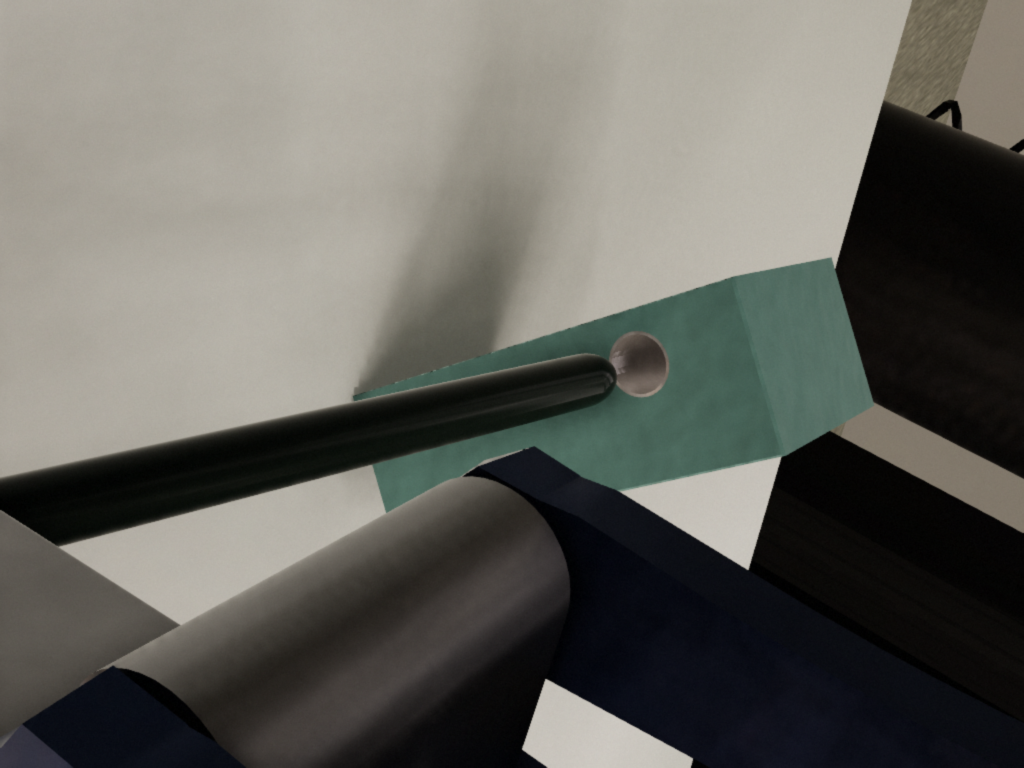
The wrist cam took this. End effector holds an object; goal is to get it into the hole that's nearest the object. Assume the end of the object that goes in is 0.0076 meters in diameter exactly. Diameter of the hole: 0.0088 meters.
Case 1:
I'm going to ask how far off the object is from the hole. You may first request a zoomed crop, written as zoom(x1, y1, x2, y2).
zoom(490, 250, 730, 490)
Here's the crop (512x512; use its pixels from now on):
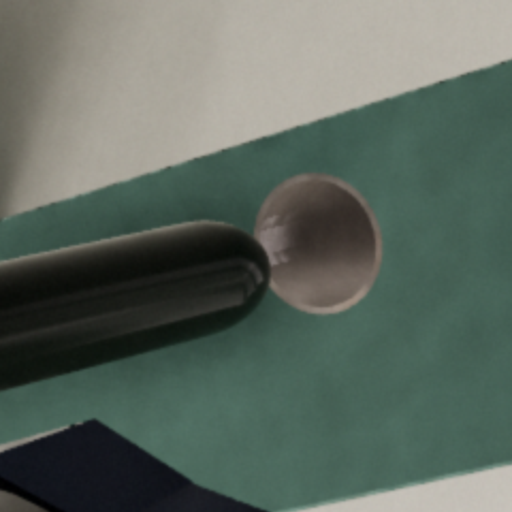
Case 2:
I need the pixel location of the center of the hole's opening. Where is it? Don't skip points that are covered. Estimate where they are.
(317, 243)
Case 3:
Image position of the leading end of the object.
(254, 265)
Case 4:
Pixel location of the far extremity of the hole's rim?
(262, 260)
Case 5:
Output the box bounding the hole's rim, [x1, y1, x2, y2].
[260, 180, 375, 307]
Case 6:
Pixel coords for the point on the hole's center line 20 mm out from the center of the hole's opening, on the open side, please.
(172, 287)
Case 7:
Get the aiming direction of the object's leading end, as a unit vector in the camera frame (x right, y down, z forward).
[0.65, -0.15, 0.74]
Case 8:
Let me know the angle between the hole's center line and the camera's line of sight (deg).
27.7
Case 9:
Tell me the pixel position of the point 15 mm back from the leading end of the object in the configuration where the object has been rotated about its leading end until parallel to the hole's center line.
(142, 299)
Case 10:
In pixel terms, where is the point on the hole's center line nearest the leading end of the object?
(280, 254)
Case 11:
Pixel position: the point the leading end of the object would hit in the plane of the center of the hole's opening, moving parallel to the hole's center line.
(291, 254)
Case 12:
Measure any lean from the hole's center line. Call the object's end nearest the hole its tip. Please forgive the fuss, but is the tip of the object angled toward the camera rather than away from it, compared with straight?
Yes
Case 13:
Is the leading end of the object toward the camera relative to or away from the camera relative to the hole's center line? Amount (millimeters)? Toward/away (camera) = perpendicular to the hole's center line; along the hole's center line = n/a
2.1 mm away
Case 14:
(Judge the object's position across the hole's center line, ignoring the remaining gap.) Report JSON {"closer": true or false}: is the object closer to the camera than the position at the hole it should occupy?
{"closer": false}
